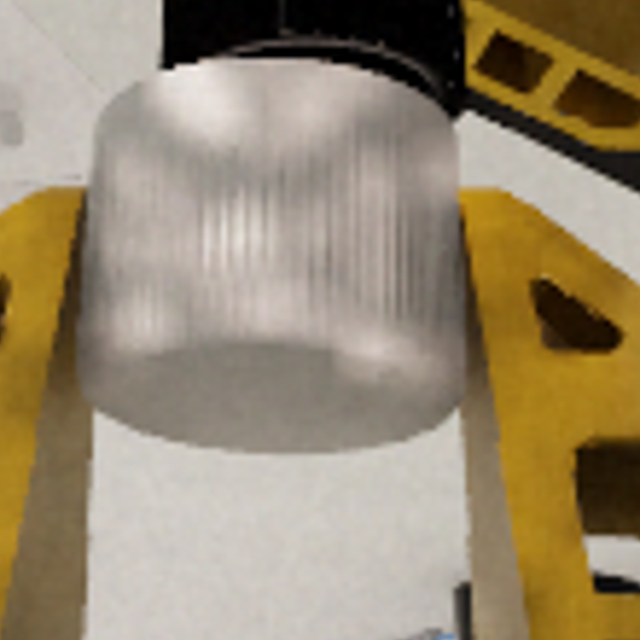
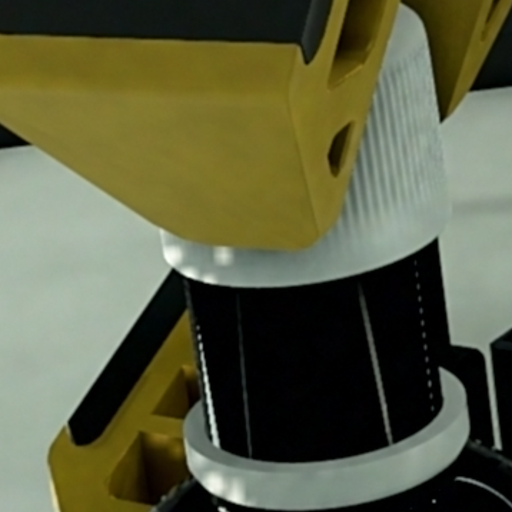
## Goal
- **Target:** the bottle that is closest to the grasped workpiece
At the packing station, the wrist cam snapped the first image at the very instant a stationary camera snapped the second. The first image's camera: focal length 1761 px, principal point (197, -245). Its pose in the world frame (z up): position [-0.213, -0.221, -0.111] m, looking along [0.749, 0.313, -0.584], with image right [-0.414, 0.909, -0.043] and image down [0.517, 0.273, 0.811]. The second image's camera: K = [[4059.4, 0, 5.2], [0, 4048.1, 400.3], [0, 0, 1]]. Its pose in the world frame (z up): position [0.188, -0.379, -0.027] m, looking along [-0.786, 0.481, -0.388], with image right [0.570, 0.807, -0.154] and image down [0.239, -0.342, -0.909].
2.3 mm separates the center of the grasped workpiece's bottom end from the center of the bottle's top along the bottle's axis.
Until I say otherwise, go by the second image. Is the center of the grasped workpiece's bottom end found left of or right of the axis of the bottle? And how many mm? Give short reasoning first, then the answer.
Leading end at (307, 231), bottle at (300, 242)
Gap along the axis ≈ 2.3 mm
Pushed straight on, it lands at (310, 254)
Its miss has a component of 8.5 px right
Scale that way ≈ 10.55 px/mm
Offset = 8.5 / 10.55 = 0.8 mm
Answer: right, 0.8 mm
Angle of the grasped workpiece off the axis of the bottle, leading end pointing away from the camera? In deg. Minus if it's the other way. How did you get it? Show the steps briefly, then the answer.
If it were straight, the grasped workpiece would be seen about 69° from end-on
It's seen about 69° from end-on
Its rear end leans 69 - 69 = 0°
Answer: 0
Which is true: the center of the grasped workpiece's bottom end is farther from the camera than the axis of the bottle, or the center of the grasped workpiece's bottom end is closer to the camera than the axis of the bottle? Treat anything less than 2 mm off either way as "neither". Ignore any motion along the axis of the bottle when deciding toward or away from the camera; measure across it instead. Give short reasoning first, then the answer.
The second image: leading end at (307, 231), bottle at (300, 242)
The first image: leading end at (275, 140), bottle at (311, 99)
Let g be the gap along the axis, d the offset away from the second image's camera, and s the offset to the right in the second image
s ≈ 0.8 mm
In the second image it looks 0.9 mm out along the axis: 0.93 g + 0.36 d = 0.9
In the first image it looks -2.8 mm across the axis (right is positive): 0.9 d + 0.44 s = -2.8
Solving: g = 2.3 mm, d = -3.5 mm
Answer: closer
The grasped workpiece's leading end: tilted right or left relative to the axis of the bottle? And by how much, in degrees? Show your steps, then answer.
Leading end at (307, 231)
10 mm back along its center line: (292, 132)
If it were straight, that would be at (294, 132)
The difference has a component of 1.7 px left
At about 10.72 px/mm, that's 1.7 / 10.72 = 0.2 mm
Its rear end leans asin(0.2 / 10) = 1° that way, so its leading end points right
Answer: right, 1°
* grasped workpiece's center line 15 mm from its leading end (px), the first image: (271, 338)
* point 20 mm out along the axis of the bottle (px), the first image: (310, 369)
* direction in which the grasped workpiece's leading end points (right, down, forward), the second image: [0.17, 0.91, 0.38]
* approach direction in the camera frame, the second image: [0.15, 0.91, 0.39]
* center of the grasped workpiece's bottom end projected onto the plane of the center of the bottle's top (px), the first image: (275, 111)
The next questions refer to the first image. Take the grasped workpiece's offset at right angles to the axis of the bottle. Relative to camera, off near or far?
Far
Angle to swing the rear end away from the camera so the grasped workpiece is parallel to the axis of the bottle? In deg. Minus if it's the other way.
1
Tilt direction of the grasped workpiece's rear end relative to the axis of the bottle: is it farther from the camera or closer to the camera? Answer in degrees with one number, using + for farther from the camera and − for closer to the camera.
-1
